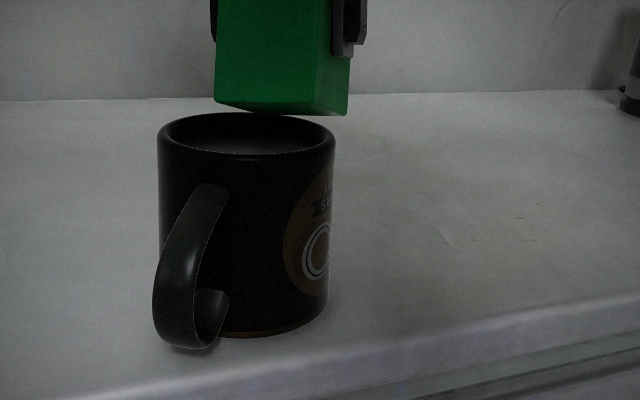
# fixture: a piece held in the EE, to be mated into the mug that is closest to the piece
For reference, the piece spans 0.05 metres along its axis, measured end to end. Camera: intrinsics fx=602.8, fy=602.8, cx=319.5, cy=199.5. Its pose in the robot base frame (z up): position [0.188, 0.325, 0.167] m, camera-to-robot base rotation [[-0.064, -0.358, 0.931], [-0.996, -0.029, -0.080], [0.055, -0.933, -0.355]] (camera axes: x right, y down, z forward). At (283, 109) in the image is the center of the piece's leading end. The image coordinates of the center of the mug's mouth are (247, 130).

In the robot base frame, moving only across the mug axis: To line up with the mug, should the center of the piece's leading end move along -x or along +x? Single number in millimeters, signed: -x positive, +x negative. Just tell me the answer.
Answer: -4.8
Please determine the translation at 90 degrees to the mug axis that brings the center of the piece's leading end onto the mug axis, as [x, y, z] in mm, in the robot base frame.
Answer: [4.8, 16.9, 0.0]
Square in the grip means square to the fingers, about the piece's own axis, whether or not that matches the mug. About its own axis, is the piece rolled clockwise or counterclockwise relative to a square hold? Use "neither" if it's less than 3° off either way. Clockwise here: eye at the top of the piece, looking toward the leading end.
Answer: Clockwise
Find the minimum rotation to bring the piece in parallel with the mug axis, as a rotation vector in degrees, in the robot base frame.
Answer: [-2, -19, 0]
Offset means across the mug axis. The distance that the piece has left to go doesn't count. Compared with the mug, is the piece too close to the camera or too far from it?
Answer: Too close
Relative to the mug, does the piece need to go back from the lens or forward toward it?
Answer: Back from the lens, 5.1 mm.
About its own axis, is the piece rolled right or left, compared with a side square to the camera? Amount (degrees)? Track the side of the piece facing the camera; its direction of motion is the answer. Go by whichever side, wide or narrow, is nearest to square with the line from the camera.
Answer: Left, 24°
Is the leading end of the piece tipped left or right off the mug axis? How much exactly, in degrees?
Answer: Left, 2°
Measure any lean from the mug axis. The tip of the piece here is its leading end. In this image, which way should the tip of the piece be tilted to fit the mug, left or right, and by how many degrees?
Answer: Right, 2 degrees
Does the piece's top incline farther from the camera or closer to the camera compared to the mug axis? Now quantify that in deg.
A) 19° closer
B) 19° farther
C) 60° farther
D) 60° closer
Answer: B
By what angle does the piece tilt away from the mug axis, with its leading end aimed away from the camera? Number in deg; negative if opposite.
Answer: -19
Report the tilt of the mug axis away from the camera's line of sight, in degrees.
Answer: 75°
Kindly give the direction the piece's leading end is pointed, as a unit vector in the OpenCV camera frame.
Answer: [-0.06, 1.00, 0.04]
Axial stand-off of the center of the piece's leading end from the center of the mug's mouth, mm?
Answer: 12.3 mm
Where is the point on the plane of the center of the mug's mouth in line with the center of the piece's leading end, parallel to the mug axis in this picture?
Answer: (282, 134)
